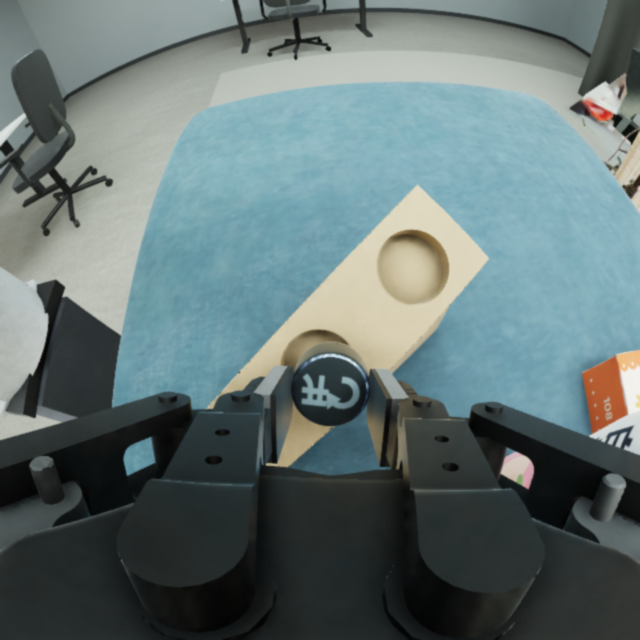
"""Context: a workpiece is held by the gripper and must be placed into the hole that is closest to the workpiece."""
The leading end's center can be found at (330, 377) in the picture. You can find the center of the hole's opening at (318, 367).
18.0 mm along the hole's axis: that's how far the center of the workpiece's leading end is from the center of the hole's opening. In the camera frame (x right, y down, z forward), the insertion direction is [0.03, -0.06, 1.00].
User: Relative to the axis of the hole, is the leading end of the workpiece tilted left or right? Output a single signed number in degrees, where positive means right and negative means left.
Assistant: +1

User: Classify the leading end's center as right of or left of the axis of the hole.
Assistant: Right

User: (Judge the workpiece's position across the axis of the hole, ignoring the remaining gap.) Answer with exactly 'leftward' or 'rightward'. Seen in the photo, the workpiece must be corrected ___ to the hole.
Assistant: leftward

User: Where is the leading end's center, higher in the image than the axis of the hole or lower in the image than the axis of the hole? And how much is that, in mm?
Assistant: 0.2 mm lower

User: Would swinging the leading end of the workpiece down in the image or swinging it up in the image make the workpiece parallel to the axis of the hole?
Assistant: Down

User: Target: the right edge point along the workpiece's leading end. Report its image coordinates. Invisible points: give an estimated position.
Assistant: (367, 377)

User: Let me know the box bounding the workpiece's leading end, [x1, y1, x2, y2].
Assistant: [294, 341, 367, 410]

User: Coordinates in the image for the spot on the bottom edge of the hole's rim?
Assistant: (318, 404)

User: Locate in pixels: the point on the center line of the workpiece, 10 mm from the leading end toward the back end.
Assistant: (330, 384)

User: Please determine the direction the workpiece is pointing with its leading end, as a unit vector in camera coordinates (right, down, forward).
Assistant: [0.04, -0.11, 0.99]

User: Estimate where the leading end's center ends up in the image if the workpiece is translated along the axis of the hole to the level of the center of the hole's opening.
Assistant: (330, 368)
